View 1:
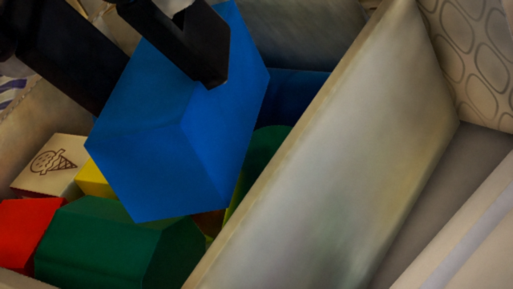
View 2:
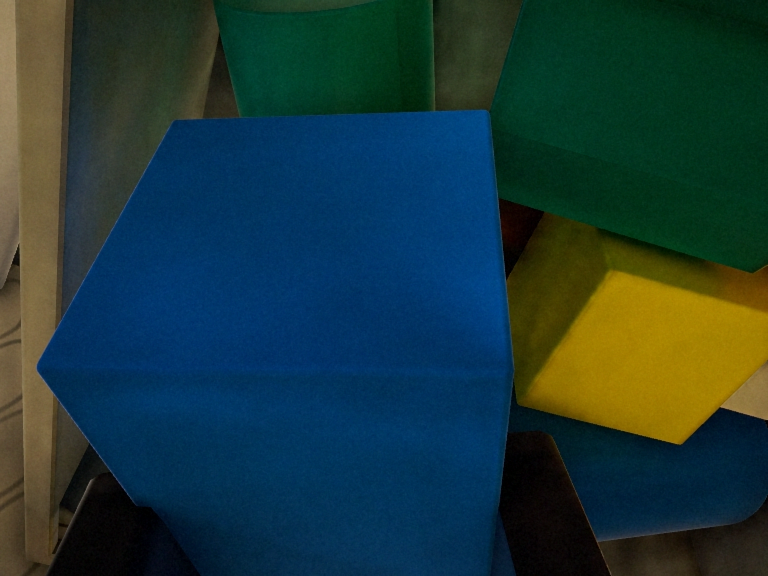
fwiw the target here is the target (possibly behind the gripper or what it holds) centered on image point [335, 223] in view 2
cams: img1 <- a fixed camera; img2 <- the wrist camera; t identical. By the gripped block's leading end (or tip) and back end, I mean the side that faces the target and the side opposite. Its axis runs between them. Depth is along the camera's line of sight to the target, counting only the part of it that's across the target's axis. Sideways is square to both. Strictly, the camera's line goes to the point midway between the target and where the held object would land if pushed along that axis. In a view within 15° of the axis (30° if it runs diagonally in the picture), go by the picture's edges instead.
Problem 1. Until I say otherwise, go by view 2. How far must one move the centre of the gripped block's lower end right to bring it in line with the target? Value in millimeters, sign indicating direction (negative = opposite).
-5

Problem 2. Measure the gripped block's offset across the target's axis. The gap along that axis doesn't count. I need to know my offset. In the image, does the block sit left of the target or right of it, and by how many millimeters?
Right of it, 5 mm

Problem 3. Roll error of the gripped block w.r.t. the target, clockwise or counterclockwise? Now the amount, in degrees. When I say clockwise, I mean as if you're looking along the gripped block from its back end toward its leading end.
Clockwise, 1°

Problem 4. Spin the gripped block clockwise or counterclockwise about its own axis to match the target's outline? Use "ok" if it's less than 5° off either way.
ok

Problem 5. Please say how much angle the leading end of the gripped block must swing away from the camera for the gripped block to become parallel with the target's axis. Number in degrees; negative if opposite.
+5

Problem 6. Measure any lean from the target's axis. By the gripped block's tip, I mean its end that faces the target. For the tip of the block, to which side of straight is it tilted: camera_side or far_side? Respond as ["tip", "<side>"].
["tip", "camera_side"]
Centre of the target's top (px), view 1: (251,192)
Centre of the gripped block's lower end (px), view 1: (207,146)
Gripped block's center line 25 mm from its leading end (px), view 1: (169,78)
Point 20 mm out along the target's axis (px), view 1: (223,147)
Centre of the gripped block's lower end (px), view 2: (359,327)
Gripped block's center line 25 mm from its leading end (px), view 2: (335,526)
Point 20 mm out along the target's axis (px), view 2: (316,317)
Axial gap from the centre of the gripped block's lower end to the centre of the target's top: 21 mm
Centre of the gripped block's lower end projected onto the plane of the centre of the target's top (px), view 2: (372,229)
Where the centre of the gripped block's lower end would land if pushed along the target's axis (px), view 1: (237,192)
